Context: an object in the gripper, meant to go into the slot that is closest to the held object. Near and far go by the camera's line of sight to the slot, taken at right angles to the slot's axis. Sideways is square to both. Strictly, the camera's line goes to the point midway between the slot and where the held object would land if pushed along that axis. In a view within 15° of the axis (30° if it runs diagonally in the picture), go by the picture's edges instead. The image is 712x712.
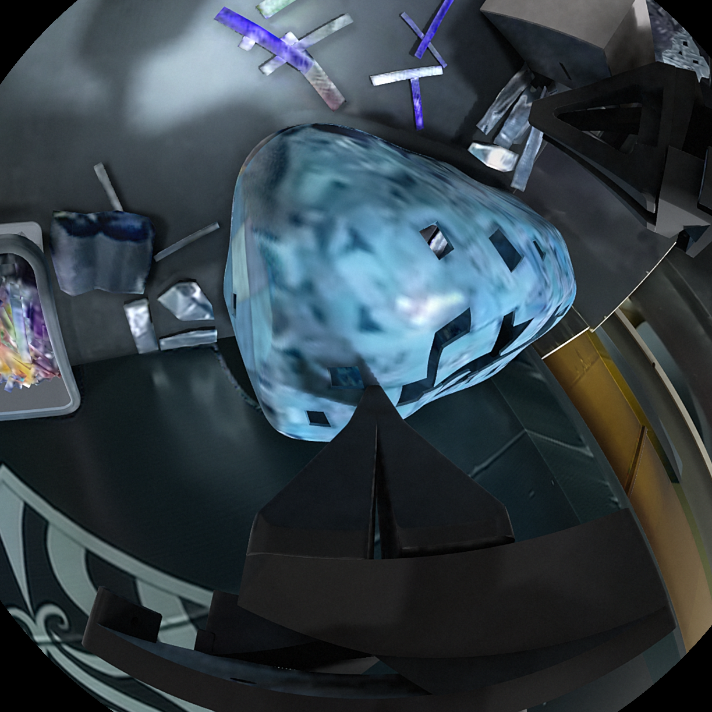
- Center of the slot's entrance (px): (565, 71)
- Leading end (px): (549, 93)
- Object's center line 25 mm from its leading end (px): (538, 129)
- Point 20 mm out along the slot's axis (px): (549, 96)
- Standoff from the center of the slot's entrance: 1.8 cm
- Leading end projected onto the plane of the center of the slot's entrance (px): (564, 72)
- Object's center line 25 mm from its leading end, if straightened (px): (527, 125)

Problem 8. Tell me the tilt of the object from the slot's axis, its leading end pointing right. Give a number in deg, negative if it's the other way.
-14

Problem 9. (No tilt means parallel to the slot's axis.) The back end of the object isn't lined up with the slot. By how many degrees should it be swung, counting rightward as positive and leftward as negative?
-14°

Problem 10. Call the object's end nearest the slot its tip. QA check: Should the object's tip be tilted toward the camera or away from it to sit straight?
The tip should be tilted 9° toward the camera.

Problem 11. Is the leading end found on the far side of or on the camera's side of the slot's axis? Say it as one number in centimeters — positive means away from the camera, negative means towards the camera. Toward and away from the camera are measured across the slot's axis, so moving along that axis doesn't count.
+0.2
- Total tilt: 16°
